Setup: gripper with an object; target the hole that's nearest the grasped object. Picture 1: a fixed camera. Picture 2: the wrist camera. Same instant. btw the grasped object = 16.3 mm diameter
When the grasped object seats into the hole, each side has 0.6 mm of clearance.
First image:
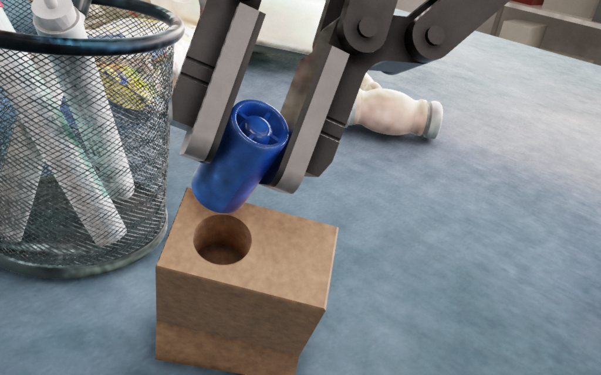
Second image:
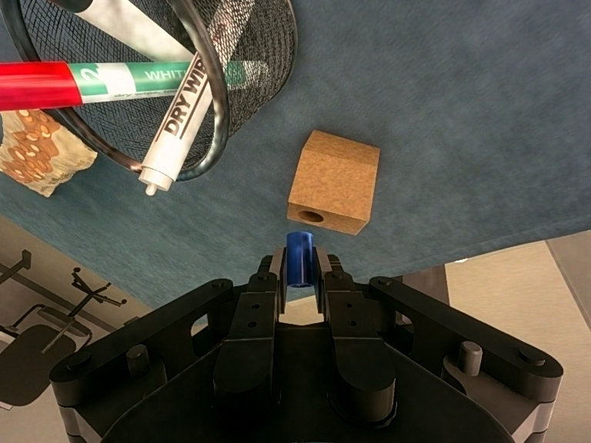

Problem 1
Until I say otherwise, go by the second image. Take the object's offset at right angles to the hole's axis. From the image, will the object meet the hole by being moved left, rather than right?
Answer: No
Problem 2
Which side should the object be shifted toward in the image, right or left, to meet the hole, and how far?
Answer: Right, 4.0 mm
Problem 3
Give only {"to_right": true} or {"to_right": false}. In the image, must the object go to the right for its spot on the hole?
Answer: {"to_right": true}
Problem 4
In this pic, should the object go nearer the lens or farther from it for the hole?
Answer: Farther
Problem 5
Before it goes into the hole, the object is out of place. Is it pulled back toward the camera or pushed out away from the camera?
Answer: Pulled back
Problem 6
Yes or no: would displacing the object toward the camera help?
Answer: No
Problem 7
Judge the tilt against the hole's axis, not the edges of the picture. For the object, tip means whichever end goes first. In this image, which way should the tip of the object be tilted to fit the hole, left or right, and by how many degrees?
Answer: Right, 14.6 degrees
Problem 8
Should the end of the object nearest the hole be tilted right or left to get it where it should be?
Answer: right
